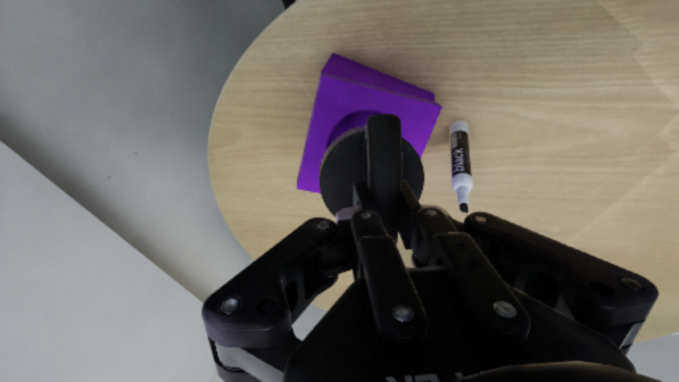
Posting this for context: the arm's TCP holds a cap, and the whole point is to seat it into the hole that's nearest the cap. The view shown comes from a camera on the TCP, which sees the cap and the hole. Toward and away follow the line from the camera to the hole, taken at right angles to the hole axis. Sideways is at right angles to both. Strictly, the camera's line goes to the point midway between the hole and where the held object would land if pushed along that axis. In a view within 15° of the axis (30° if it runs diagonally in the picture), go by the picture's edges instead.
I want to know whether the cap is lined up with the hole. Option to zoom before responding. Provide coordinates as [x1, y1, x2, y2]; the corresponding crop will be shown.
[270, 30, 520, 280]
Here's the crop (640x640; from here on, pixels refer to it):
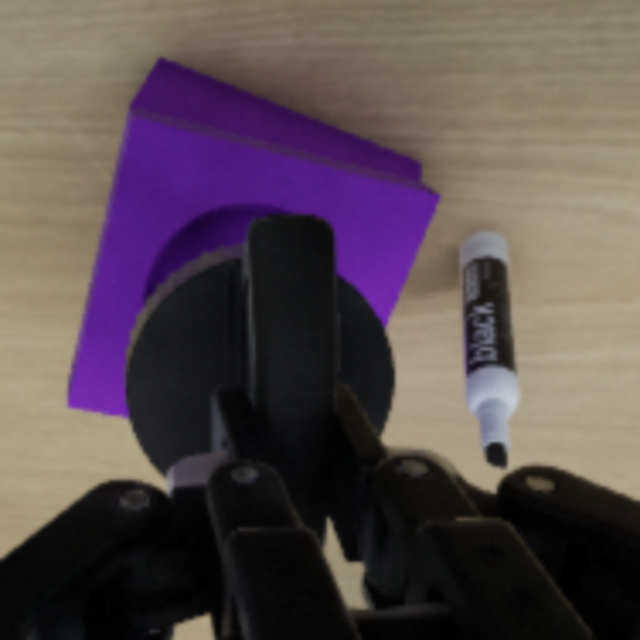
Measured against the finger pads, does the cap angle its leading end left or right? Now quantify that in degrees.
1° right
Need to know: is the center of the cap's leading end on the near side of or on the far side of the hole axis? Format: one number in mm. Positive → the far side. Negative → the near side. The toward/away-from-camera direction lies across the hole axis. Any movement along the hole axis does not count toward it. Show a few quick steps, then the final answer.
Leading end at (250,368), hole at (242,300)
Gap along the axis ≈ 73.7 mm
Pushed straight in, it lands at (211,273)
Its miss has a component of 37.2 px to the near side
Scale that way ≈ 2.57 px/mm
Offset = 37.2 / 2.57 = 14.5 mm
=> -14.5
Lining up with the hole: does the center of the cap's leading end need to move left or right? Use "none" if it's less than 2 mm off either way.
right
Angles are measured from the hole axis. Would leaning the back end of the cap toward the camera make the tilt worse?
Yes
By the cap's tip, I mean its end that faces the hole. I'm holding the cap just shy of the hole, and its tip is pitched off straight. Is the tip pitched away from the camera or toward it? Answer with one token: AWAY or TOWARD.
AWAY
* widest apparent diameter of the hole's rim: 198 px
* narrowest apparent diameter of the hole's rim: 178 px
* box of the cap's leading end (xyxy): [124, 242, 373, 482]
